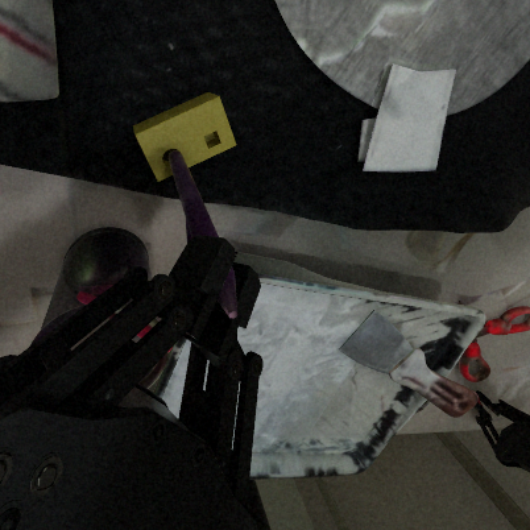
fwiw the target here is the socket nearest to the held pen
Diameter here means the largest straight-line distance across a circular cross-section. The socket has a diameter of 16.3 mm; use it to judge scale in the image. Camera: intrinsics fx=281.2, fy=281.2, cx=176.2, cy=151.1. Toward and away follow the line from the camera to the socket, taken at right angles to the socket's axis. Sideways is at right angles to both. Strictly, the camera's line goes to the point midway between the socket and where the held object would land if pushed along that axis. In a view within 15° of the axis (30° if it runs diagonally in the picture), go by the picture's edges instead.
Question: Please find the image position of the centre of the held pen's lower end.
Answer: [175, 156]
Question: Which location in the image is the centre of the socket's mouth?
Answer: [172, 158]
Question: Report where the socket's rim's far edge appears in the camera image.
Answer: [177, 166]
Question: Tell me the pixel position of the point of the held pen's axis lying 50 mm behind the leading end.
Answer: [184, 184]
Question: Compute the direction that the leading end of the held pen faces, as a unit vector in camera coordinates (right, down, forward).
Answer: [-0.12, -0.34, 0.93]
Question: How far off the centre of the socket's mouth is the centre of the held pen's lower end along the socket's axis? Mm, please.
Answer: Can't tell exactly from this far: about 0 to 6 mm. A closer look would settle it.
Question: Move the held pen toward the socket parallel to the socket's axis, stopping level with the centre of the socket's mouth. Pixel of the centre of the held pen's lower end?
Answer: [174, 155]
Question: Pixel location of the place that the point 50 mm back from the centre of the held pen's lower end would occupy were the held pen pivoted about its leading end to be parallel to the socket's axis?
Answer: [190, 181]
